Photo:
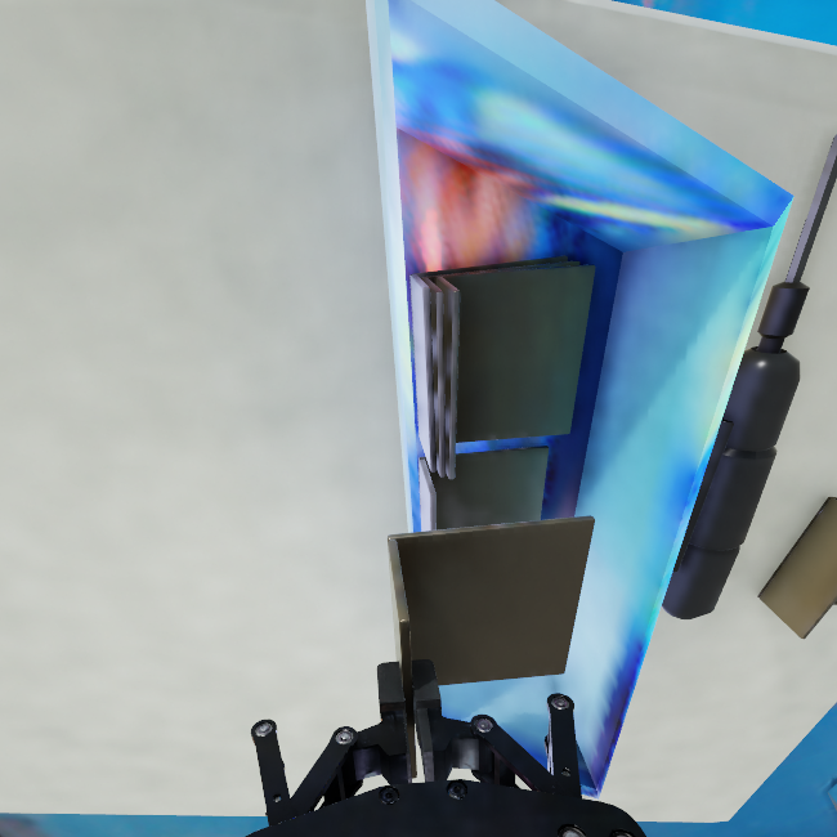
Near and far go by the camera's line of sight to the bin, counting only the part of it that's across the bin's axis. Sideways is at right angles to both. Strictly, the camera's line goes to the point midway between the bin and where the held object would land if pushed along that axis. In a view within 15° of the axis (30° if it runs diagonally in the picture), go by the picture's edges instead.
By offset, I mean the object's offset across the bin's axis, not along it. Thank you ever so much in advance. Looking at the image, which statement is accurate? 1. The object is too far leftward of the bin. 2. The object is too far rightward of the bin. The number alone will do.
1
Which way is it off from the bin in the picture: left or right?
Left
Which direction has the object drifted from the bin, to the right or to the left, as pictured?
It has drifted to the left.
